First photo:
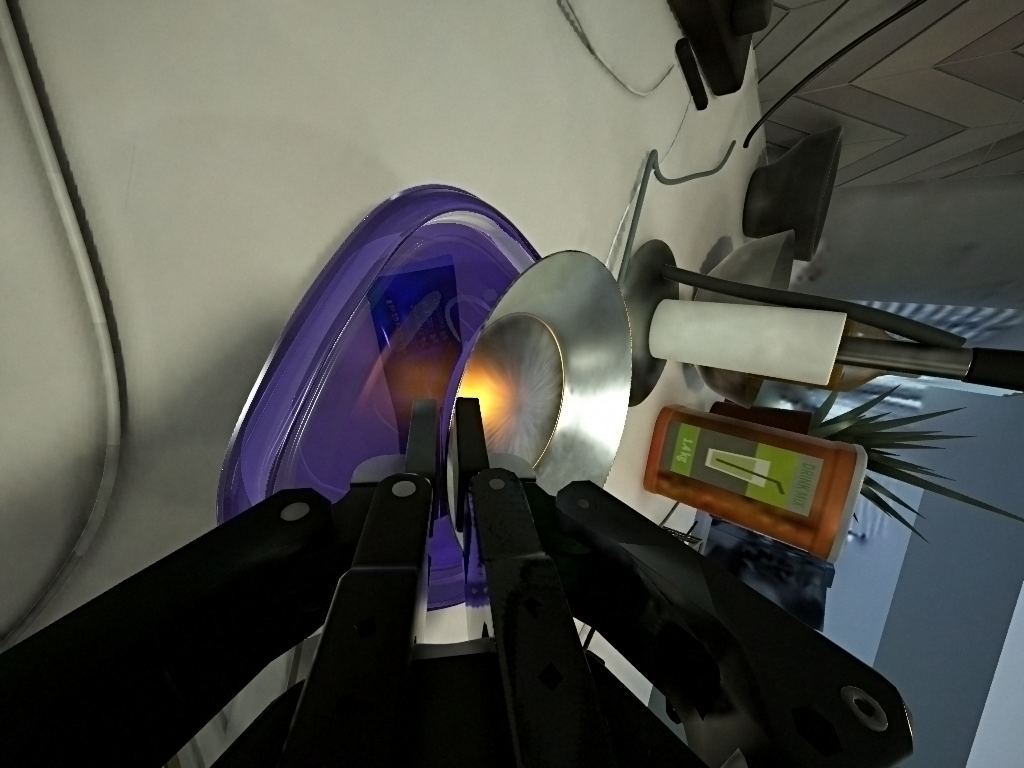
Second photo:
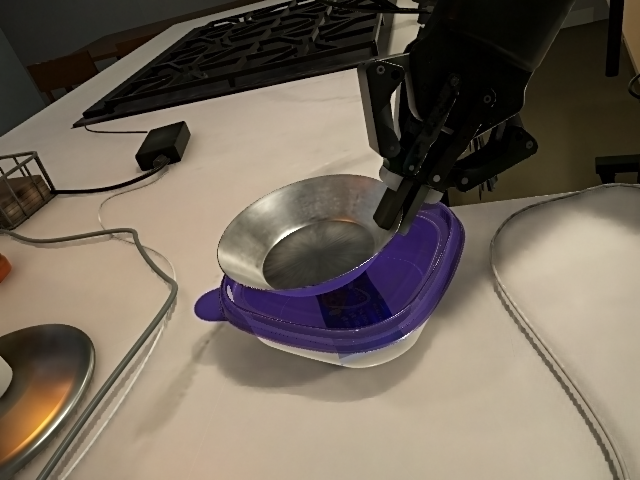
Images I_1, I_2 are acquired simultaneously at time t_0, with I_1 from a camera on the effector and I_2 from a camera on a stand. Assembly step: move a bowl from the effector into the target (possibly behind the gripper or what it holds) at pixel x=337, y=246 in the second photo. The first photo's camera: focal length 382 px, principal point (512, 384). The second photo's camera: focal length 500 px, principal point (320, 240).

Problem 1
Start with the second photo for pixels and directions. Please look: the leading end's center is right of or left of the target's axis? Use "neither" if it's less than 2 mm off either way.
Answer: Left
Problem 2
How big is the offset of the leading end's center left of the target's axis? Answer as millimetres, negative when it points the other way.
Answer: 16.1
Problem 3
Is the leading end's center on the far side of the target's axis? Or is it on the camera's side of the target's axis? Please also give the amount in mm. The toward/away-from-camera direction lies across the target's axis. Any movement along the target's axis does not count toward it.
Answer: 7.4 mm to the camera's side
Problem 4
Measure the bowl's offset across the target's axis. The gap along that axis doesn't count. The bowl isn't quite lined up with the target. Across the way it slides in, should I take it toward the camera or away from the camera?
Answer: away
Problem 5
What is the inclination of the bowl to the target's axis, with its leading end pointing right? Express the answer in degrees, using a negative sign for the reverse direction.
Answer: 1
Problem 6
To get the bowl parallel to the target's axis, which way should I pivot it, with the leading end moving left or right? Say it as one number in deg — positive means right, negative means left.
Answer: -1
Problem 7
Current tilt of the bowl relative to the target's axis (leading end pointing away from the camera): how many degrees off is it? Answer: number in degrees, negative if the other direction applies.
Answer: 1
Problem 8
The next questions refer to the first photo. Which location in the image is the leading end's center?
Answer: (513, 404)
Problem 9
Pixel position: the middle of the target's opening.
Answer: (485, 429)
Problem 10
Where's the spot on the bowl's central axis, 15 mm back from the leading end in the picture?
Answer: (540, 412)
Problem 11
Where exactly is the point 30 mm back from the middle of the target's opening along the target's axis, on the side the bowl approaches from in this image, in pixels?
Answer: (540, 450)
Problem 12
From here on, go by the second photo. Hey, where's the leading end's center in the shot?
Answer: (318, 255)
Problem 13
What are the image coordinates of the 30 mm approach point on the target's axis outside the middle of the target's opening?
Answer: (328, 213)
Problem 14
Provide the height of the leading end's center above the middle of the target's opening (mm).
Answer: 2.8
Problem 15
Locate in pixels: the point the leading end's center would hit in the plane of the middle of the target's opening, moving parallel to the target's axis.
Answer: (319, 258)
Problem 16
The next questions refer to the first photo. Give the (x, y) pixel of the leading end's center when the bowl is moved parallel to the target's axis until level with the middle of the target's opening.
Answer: (509, 403)
